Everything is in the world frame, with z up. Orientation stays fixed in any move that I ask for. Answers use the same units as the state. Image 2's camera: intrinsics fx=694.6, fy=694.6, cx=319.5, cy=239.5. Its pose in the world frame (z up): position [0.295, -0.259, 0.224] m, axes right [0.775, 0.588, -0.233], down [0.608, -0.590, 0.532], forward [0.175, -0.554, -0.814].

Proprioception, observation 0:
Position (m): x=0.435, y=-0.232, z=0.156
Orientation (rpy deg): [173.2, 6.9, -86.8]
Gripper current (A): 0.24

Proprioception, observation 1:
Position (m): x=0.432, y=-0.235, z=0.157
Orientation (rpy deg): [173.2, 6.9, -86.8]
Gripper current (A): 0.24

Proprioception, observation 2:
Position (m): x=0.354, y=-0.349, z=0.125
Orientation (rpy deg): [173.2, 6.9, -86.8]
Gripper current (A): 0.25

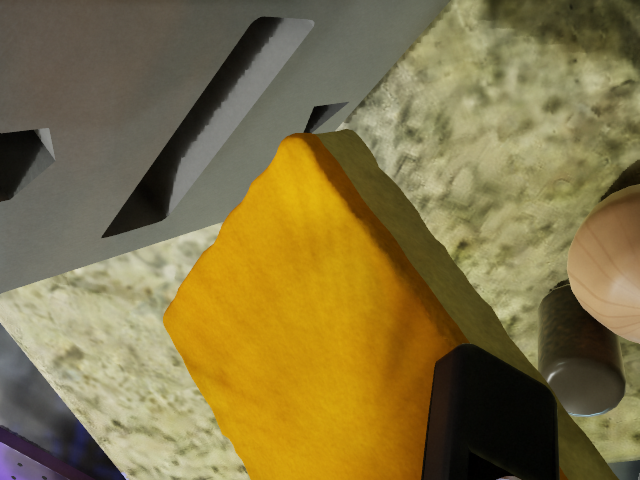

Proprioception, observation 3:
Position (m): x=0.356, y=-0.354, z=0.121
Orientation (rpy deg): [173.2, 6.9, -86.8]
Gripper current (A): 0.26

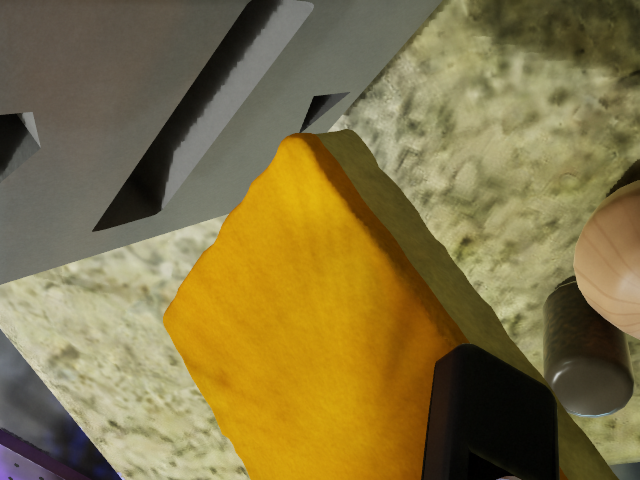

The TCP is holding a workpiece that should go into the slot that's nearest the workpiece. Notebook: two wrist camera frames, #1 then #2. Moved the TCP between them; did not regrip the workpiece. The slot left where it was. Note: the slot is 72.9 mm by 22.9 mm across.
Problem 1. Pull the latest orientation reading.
[173.2, 6.9, -86.8]

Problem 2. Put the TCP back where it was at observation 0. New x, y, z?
x=0.435, y=-0.232, z=0.156
